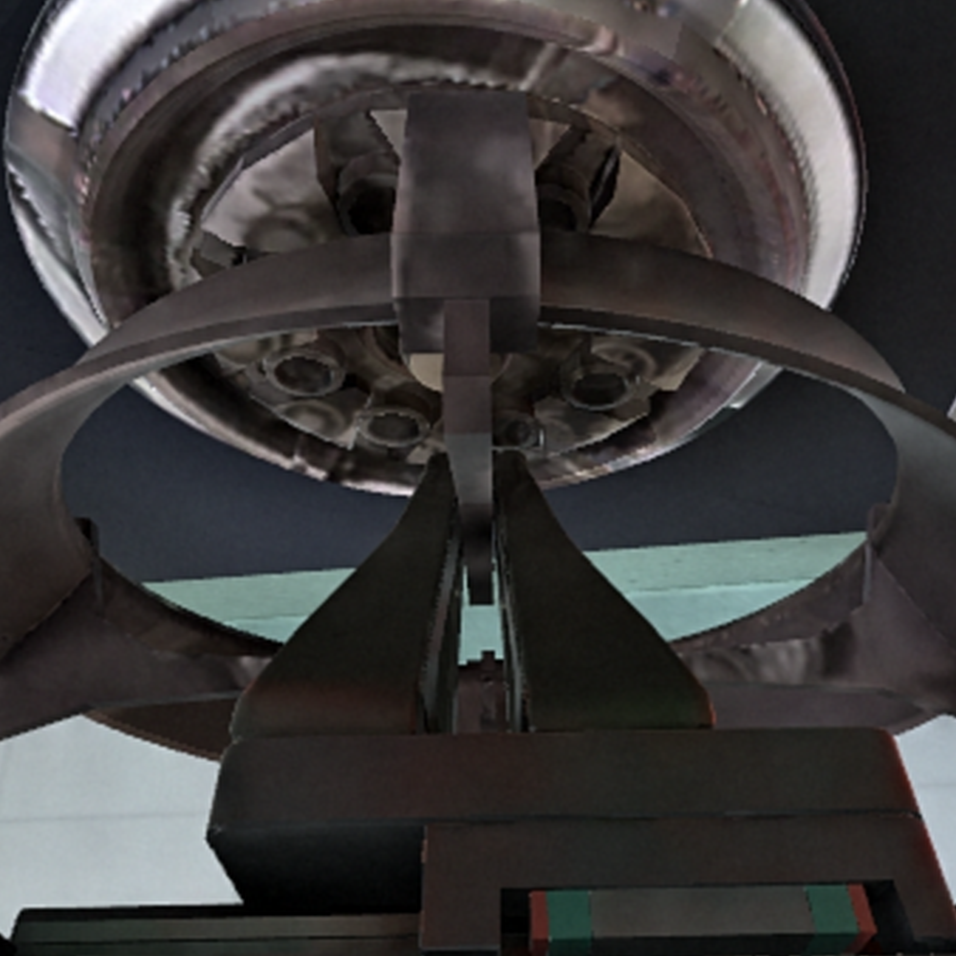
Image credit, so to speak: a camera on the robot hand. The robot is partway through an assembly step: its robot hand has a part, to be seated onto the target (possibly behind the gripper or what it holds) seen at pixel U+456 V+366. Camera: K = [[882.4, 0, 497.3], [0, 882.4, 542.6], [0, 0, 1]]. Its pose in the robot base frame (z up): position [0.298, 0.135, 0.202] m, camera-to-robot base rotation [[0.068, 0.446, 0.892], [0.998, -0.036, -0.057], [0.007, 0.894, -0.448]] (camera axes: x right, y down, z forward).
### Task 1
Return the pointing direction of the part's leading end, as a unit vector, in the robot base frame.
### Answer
[0.01, -0.01, -1.00]
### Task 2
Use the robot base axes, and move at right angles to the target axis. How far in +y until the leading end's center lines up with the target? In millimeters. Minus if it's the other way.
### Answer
-7
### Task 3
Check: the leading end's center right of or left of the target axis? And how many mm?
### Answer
8 mm right
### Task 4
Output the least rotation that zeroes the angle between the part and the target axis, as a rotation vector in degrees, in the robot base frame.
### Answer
[1, 0, 0]
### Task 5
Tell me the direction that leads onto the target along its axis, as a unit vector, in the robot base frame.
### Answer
[0.00, 0.00, -1.00]
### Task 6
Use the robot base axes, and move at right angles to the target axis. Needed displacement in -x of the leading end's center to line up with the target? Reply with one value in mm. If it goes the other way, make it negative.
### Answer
+3
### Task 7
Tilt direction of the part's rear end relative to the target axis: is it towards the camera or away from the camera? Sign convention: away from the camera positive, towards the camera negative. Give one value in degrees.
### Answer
-1
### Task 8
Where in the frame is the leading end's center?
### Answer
x=483, y=508
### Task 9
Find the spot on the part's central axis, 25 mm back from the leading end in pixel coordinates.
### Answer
x=484, y=595
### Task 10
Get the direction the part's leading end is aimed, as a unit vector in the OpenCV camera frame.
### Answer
[-0.02, -0.89, 0.46]
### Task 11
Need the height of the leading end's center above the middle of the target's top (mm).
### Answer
45
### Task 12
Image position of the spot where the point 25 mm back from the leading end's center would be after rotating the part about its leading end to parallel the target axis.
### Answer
x=483, y=596
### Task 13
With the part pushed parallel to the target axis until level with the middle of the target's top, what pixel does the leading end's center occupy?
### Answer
x=483, y=372
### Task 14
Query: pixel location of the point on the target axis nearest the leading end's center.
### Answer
x=453, y=503
